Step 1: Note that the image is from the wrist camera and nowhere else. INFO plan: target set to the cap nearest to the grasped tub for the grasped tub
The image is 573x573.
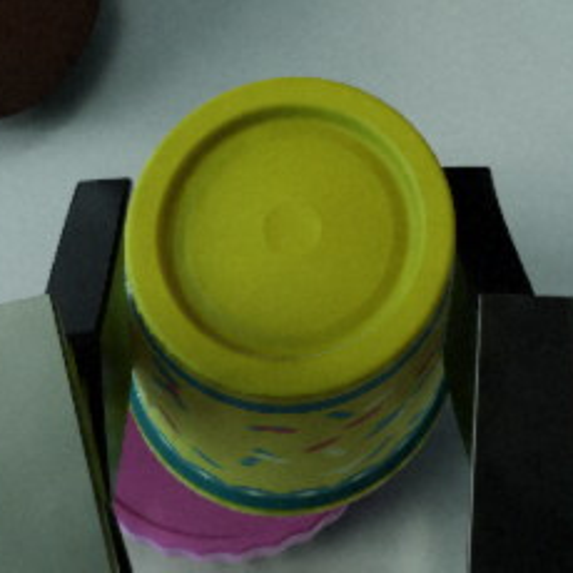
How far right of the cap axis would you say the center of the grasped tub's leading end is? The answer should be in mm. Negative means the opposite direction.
+9

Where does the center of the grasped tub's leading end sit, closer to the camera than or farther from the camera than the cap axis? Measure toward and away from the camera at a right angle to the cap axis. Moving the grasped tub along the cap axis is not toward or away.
Closer

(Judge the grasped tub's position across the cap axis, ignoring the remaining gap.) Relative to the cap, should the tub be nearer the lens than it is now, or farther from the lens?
Farther

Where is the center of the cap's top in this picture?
[232, 365]

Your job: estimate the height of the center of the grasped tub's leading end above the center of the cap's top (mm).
17

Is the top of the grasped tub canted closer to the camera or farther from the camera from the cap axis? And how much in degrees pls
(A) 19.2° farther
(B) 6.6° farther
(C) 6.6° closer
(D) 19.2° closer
C

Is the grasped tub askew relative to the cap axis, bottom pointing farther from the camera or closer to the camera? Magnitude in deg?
6.6° farther

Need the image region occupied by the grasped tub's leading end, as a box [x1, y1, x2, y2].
[122, 177, 456, 517]

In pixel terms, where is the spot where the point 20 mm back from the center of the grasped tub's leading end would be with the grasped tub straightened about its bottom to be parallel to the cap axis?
[292, 277]

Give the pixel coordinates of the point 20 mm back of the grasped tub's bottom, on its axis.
[291, 294]

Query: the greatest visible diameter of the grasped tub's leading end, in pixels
345

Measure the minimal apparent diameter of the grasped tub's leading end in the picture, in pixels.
328

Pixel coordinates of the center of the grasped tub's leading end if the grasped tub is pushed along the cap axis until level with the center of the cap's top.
[290, 378]

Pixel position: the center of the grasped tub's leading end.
[291, 336]
